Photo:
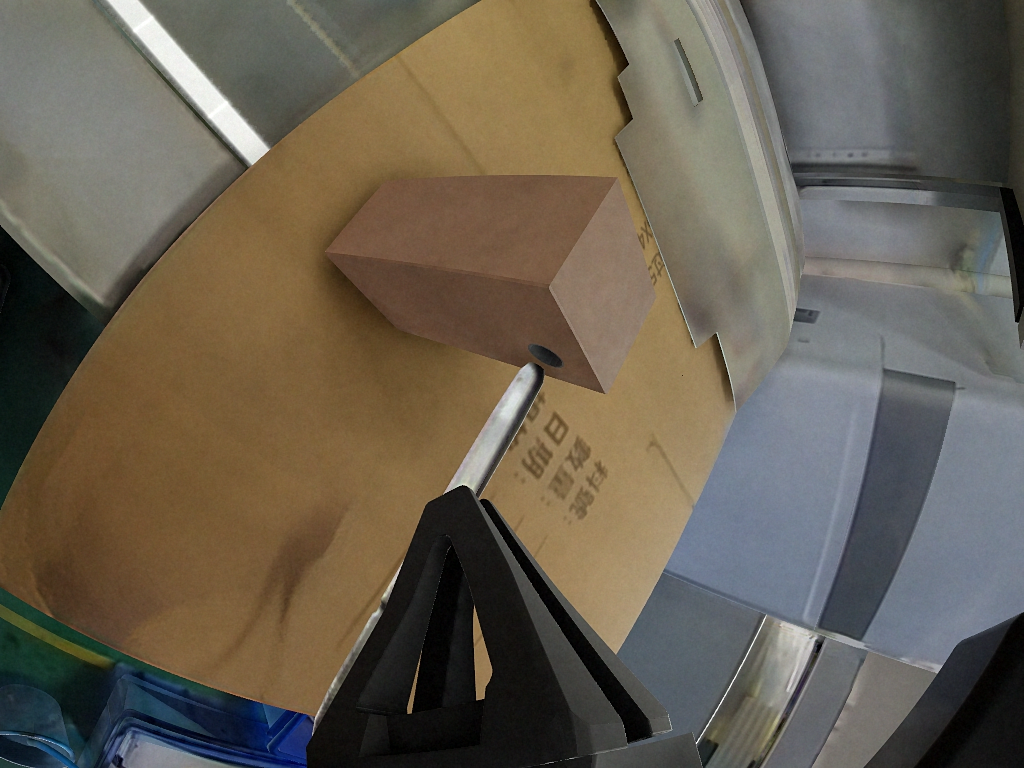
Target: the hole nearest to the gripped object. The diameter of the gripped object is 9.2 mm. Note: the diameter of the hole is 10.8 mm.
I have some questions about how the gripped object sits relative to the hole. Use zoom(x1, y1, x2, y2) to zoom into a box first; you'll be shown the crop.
zoom(440, 290, 590, 440)
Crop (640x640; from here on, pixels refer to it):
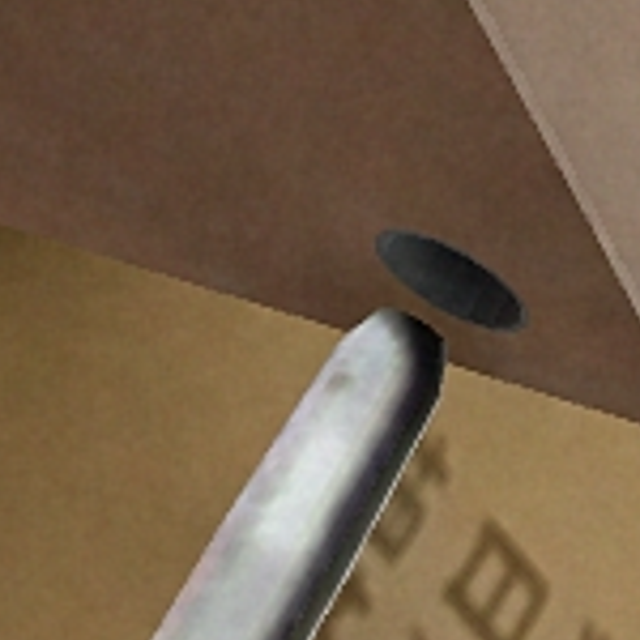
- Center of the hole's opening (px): (451, 281)
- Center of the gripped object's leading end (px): (415, 326)
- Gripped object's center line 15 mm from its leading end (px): (313, 500)
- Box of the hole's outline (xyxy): [381, 234, 520, 327]
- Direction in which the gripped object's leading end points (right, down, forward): [0.49, -0.82, 0.30]
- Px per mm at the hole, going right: 14.6
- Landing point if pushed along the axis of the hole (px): (425, 309)
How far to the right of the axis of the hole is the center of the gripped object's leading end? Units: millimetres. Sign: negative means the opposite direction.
-0.6
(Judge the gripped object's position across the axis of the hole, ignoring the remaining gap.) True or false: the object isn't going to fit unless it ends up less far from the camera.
True
